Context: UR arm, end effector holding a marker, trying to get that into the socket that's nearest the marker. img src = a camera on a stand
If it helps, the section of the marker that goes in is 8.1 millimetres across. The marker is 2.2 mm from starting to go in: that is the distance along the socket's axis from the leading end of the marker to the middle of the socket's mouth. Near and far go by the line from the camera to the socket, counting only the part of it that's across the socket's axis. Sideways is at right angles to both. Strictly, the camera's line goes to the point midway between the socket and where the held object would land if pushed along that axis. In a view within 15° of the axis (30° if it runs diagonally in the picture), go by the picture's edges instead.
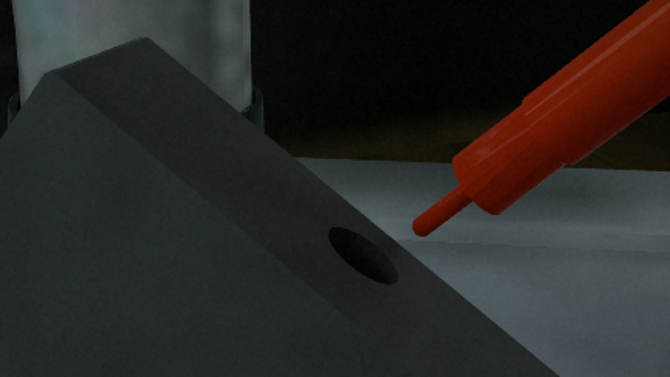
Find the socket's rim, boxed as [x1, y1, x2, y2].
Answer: [328, 227, 398, 284]
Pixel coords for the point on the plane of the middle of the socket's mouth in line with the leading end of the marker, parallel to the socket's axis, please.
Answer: [403, 246]
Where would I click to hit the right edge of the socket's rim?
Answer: [397, 281]
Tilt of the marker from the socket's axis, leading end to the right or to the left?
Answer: left
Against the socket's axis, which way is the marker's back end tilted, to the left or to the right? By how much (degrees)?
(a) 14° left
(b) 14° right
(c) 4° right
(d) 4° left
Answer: b
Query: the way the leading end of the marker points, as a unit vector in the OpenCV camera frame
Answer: [-0.67, 0.57, 0.49]
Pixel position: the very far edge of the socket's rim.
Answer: [373, 243]
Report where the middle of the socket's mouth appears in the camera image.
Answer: [363, 255]
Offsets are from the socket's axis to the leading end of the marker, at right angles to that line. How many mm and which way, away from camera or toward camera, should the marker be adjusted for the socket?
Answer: 9.6 mm toward the camera.
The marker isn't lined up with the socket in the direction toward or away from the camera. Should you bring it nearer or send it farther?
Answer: Nearer
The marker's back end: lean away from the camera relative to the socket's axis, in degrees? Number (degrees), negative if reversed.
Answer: -5
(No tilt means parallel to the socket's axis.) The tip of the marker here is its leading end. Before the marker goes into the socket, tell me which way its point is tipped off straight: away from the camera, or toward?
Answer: Away
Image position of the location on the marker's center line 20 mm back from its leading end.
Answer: [548, 130]
